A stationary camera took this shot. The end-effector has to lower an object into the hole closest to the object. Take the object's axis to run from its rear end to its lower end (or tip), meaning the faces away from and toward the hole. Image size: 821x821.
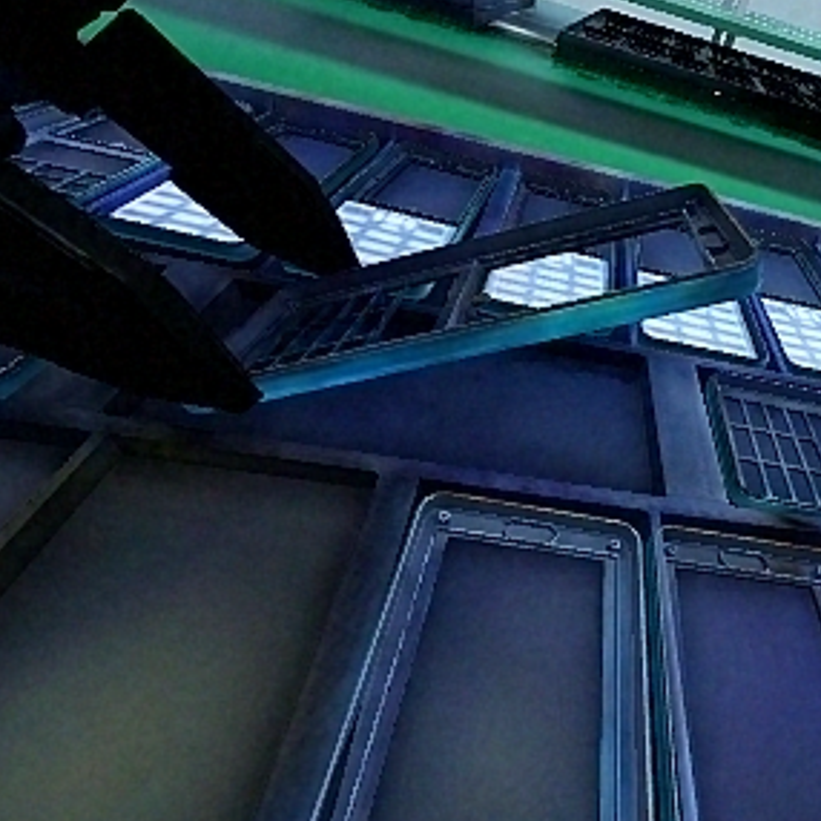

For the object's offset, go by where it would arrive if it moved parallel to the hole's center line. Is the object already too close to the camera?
Yes
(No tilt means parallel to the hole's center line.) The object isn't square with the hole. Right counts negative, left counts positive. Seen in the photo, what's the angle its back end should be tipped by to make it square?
-24.9°
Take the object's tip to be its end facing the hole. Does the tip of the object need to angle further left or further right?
Further left
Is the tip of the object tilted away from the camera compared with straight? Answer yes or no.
no
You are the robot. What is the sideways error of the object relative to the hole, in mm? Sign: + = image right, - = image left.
+9.7 mm
